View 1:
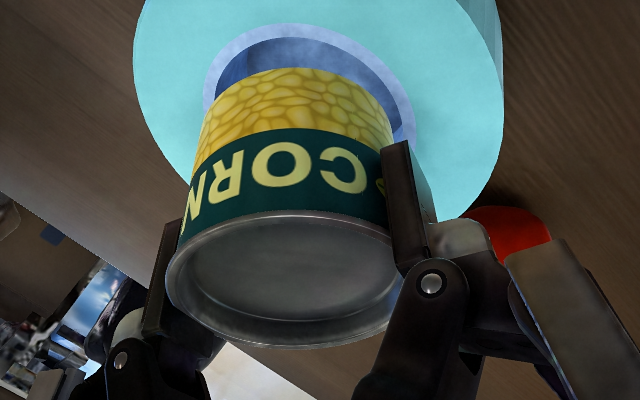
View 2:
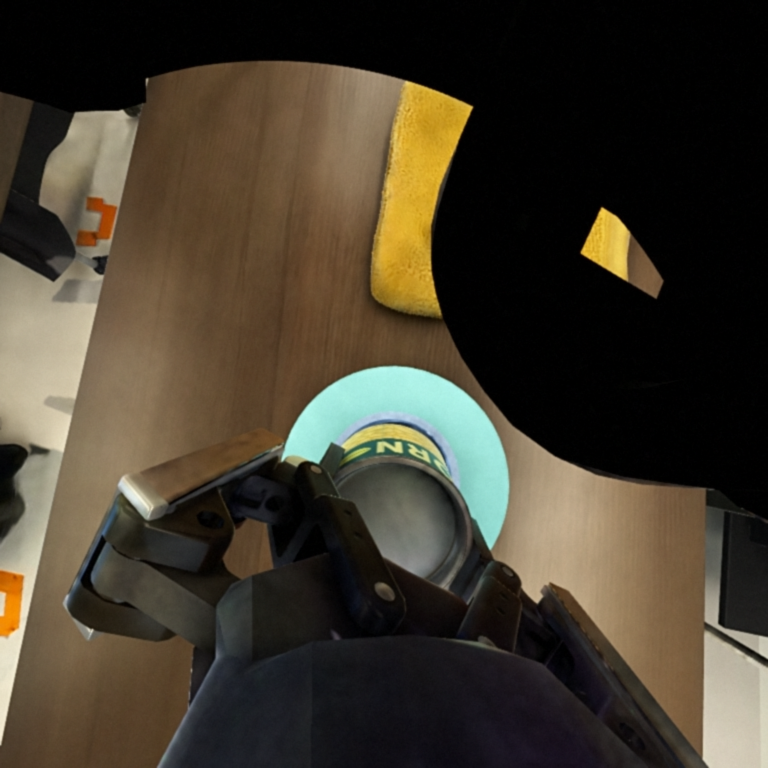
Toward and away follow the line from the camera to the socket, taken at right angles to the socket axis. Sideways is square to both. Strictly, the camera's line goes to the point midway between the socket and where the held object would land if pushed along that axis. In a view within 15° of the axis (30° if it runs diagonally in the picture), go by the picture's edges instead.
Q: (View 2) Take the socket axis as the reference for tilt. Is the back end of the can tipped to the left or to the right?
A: right
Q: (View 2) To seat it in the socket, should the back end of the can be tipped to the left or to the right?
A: left
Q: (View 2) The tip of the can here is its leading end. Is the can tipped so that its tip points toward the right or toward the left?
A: Its tip points toward the left.
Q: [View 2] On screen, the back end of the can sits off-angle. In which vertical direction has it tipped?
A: Down
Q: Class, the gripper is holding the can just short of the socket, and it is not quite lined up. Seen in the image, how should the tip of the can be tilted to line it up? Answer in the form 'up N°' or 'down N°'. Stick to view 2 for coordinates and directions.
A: down 16°
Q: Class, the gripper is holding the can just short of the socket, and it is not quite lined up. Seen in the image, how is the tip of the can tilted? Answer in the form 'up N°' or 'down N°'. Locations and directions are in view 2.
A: up 16°
